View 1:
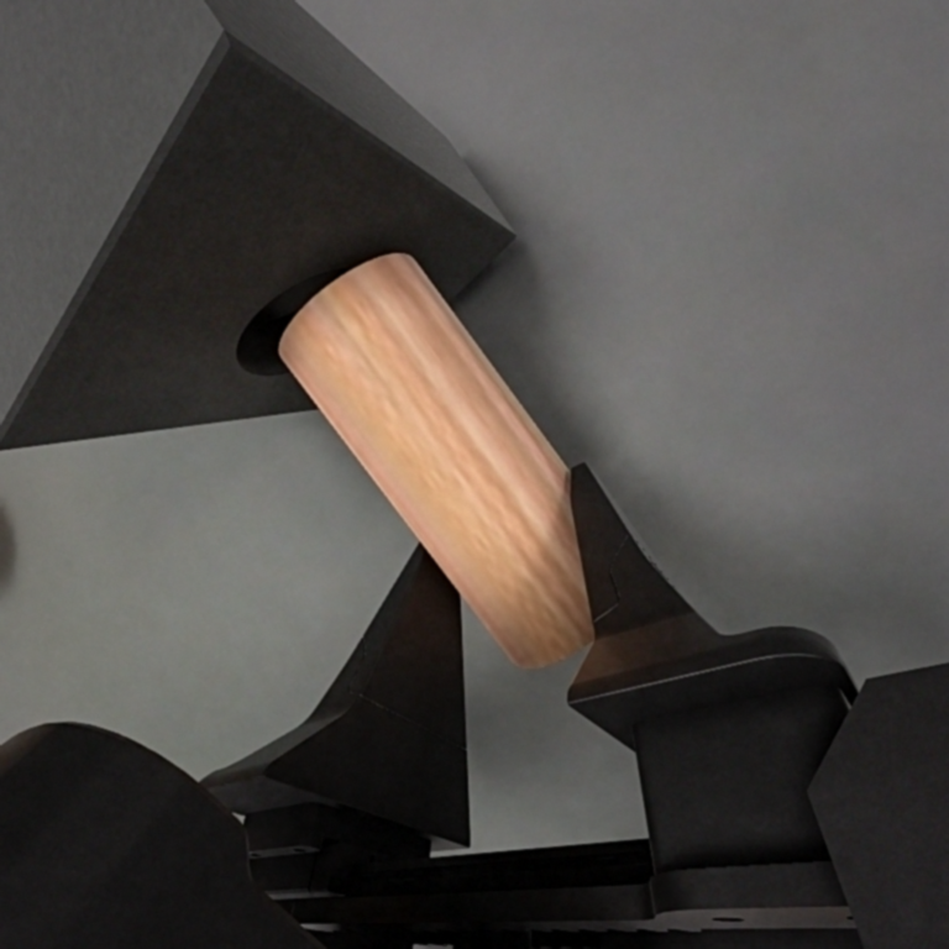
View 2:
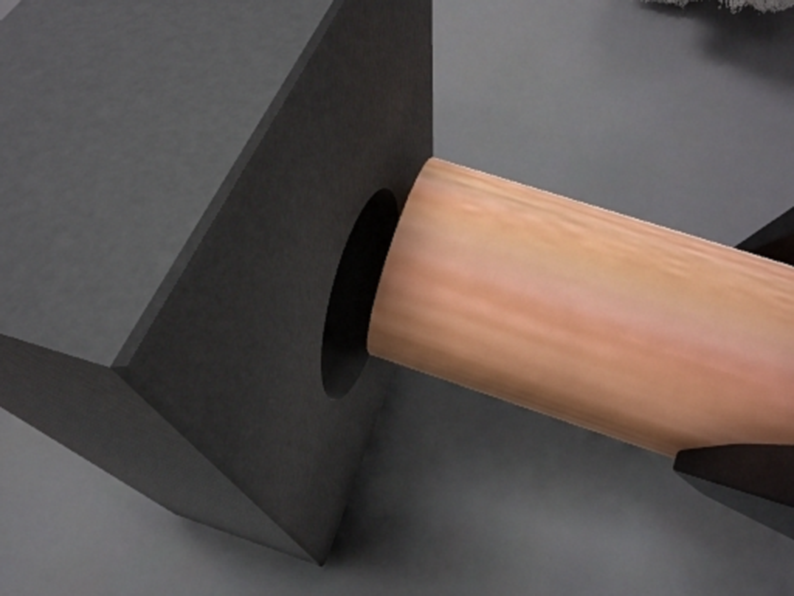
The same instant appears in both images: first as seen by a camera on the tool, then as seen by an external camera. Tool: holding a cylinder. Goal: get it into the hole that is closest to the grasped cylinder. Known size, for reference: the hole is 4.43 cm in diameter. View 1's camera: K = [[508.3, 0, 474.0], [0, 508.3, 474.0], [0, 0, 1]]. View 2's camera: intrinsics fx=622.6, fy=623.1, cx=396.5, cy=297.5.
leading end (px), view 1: [349, 310]
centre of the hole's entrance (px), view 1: [313, 326]
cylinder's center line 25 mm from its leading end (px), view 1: [406, 386]
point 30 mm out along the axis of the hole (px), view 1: [374, 415]
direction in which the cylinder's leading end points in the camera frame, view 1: [-0.60, -0.80, -0.05]
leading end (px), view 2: [401, 257]
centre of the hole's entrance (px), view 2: [364, 295]
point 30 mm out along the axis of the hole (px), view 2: [508, 332]
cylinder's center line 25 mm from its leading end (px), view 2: [514, 293]
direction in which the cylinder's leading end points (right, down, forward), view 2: [-0.94, -0.31, 0.11]
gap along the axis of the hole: 4.2 mm
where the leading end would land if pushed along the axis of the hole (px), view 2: [382, 252]
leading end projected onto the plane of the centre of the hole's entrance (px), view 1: [340, 297]
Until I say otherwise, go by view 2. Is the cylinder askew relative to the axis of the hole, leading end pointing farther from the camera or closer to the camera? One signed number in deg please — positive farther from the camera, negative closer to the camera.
-6
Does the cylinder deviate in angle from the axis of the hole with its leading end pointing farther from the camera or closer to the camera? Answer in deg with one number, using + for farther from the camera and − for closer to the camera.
-6
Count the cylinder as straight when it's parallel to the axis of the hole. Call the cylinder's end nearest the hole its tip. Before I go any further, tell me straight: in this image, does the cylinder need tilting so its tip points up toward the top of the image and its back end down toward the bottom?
No
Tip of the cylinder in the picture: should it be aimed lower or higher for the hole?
lower
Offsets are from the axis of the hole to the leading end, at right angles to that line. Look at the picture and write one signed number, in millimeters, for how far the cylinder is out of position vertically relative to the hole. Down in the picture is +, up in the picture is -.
-9.7 mm
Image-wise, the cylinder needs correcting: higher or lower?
Lower
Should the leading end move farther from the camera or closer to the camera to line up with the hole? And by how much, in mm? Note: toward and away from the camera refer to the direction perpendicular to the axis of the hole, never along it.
6.3 mm closer
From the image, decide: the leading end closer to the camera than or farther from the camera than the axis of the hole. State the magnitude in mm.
6.3 mm farther
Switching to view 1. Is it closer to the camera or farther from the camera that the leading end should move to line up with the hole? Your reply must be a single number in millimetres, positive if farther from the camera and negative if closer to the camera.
5.3
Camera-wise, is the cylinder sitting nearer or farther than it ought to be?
nearer
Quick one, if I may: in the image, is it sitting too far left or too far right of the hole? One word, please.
right
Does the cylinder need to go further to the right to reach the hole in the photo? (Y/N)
N
